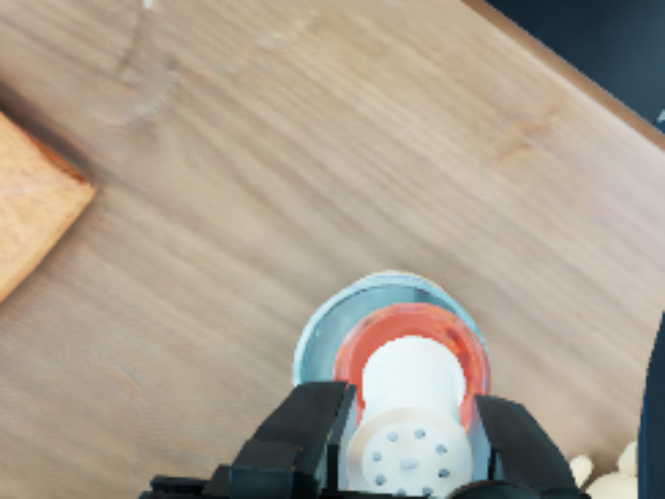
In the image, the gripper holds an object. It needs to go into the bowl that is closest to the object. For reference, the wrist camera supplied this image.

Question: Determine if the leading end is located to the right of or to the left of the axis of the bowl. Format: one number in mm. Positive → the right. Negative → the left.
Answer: 0.4
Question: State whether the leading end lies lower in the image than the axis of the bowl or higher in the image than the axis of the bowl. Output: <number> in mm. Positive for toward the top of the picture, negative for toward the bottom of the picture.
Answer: 0.4
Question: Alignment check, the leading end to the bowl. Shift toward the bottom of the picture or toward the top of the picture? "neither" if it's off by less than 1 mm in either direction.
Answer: neither
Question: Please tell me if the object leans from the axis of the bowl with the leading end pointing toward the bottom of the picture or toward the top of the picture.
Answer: Up
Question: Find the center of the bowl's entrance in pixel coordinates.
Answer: (411, 382)
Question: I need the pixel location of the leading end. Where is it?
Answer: (413, 384)
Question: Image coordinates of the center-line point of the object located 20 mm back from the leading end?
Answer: (412, 412)
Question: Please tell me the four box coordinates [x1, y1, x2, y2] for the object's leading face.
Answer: [362, 336, 464, 431]
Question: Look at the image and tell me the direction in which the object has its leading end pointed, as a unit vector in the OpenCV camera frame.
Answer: [-0.01, -0.33, 0.94]
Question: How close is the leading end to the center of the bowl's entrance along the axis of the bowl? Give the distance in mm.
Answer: Can't tell exactly from nearly end-on: probably 0 to 16 mm. A look from the side would settle it.
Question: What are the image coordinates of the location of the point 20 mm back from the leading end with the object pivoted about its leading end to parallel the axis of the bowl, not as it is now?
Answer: (414, 399)
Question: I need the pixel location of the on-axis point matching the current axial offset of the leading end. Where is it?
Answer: (412, 386)
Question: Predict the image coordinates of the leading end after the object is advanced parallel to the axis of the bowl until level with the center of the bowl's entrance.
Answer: (413, 381)
